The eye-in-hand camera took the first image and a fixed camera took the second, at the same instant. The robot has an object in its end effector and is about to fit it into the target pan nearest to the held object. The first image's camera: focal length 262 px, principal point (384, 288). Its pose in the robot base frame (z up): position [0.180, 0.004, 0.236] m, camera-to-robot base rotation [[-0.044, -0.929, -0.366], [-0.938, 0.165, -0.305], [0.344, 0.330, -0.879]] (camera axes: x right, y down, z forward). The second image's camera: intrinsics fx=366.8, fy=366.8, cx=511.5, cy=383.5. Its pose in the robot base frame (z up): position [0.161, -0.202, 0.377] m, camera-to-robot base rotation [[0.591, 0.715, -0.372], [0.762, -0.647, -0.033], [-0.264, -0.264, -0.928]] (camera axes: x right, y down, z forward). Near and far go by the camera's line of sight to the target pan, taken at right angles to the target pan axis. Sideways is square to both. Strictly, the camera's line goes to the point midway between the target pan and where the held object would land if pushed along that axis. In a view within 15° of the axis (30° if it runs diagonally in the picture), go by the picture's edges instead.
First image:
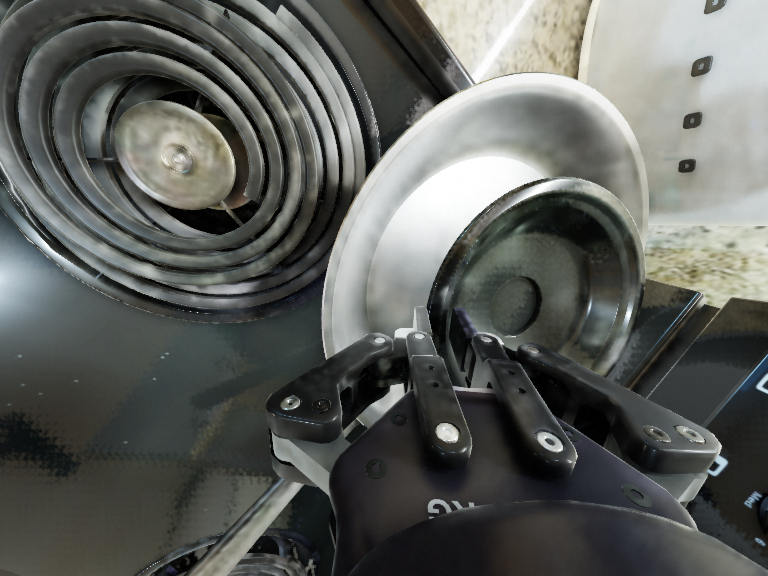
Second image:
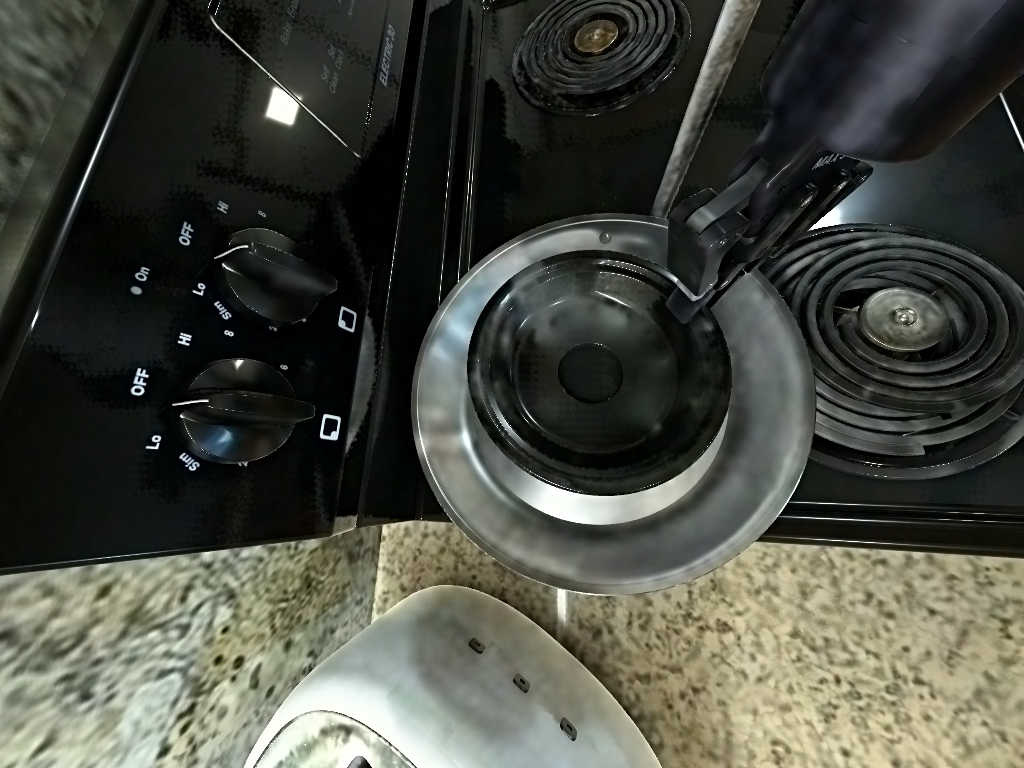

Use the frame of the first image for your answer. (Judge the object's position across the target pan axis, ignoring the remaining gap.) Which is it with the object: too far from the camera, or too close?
Too close to the camera, 1.8 mm.
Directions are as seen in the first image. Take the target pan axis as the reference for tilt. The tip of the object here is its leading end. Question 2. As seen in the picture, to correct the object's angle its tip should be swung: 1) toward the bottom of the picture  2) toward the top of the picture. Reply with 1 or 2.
2
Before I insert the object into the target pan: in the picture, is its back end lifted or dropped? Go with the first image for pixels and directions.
Lifted
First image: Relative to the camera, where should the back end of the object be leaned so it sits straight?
Away from the camera
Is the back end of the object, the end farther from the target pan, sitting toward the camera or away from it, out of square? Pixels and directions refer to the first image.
Toward the camera
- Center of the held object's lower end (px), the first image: (512, 305)
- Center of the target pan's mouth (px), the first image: (511, 301)
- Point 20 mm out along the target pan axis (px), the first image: (531, 311)
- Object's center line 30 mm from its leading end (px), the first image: (541, 318)
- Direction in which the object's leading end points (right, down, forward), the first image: [-0.25, -0.25, 0.93]
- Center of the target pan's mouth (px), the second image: (588, 378)
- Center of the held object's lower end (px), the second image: (589, 374)
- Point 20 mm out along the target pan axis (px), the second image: (586, 371)
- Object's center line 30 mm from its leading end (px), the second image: (592, 363)
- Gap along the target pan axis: 4.0 mm
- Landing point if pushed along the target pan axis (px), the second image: (590, 375)
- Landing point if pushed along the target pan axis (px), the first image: (508, 303)
